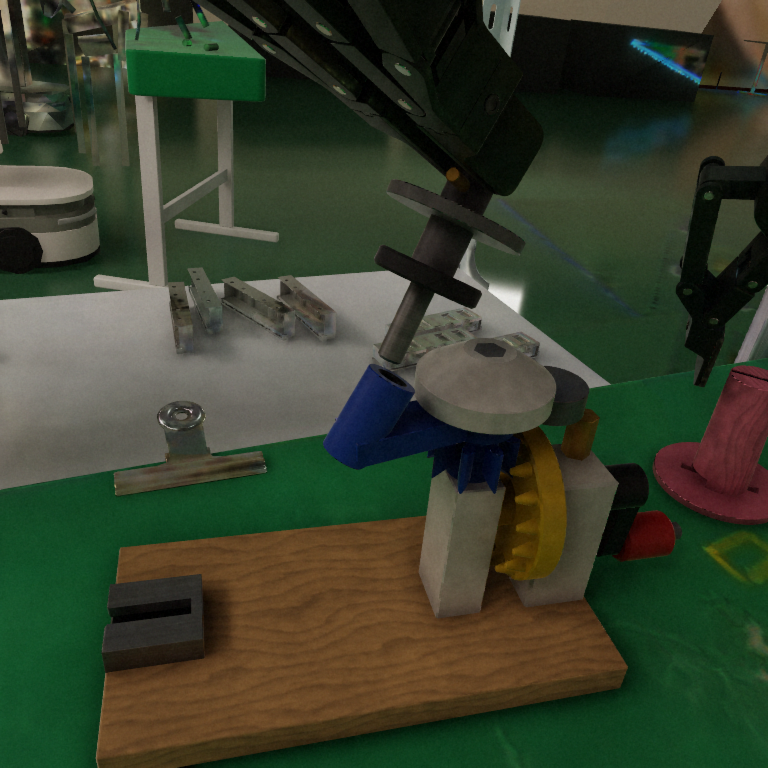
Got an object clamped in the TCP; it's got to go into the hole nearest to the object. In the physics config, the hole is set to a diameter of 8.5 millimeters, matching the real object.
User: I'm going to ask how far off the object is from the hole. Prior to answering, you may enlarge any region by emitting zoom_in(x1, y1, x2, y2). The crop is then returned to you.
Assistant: zoom_in(330, 250, 470, 390)
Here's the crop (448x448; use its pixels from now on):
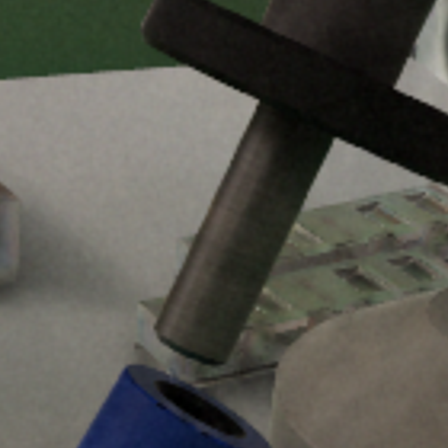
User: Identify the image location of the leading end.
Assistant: (187, 351)
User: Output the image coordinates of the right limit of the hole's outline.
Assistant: (238, 432)
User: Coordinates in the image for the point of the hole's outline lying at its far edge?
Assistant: (204, 401)
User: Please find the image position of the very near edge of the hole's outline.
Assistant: (195, 419)
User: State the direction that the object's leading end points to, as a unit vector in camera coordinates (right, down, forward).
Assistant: [-0.42, 0.89, 0.18]
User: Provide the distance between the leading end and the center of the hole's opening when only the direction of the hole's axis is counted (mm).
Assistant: 5.1 mm
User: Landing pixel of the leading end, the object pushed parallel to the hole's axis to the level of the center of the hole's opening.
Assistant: (161, 396)
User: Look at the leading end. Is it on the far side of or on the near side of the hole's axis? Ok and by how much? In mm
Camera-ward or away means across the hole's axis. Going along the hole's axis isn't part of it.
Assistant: near side, 3.2 mm
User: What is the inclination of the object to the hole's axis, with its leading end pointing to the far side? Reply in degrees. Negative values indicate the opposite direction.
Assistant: -3
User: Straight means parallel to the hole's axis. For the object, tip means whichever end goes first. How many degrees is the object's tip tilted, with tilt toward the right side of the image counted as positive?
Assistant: 5°
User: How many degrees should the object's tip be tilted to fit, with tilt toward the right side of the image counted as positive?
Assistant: -5°
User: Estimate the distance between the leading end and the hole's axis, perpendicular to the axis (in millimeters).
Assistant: 5.1 mm
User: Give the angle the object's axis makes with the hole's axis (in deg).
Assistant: 6°
